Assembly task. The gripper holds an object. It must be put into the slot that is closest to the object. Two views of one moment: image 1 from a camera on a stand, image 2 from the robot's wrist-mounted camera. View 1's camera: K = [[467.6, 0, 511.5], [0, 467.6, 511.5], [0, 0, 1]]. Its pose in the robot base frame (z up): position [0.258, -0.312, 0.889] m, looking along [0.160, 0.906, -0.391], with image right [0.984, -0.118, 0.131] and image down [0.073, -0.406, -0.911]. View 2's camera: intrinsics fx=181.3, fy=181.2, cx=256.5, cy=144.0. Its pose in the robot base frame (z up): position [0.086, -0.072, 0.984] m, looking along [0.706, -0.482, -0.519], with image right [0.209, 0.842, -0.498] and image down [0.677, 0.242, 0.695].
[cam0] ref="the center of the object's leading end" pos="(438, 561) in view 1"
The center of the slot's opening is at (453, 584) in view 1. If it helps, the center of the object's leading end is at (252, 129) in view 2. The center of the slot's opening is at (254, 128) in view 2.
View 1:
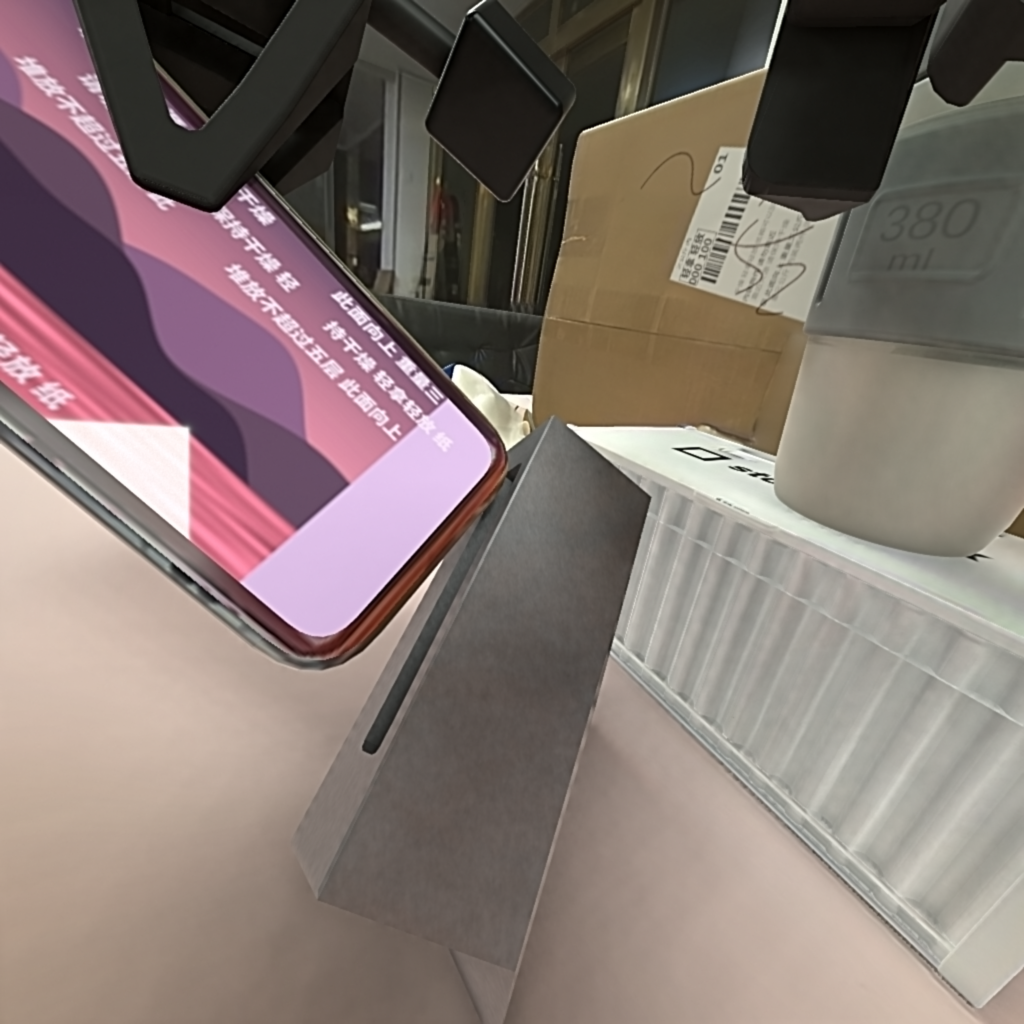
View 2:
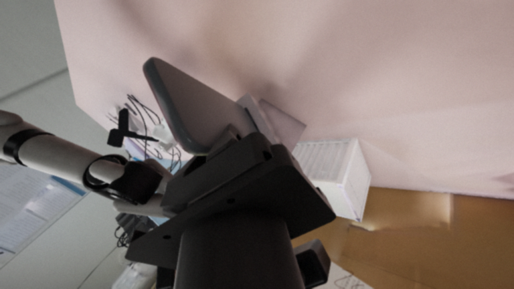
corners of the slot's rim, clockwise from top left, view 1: (503, 474), (524, 459), (375, 756), (359, 749)
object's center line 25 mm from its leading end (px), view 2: (246, 127)
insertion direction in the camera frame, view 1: [0.77, 0.57, 0.29]
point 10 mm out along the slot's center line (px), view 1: (419, 562)
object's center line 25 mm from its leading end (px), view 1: (361, 487)
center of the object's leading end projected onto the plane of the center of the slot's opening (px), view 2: (254, 130)
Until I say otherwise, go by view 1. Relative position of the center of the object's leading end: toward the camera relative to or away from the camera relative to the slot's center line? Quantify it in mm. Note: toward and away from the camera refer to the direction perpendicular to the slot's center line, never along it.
0.5 mm away
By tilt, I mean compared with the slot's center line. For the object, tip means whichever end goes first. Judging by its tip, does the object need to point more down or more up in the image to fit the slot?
up
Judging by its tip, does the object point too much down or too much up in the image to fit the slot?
down
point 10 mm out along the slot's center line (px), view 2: (251, 126)
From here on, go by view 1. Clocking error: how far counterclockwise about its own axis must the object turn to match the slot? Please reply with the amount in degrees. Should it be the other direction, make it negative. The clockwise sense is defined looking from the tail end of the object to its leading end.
0.8
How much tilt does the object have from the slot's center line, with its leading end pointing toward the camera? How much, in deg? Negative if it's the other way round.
3.5
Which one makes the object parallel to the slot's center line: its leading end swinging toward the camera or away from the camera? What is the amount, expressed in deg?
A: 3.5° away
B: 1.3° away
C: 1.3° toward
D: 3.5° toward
A
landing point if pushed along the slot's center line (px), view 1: (459, 574)
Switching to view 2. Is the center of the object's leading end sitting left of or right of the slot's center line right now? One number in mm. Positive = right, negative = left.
0.8
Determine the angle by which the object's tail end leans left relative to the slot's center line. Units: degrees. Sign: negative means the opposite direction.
-4.5
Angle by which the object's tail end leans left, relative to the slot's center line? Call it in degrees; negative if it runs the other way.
-4.5
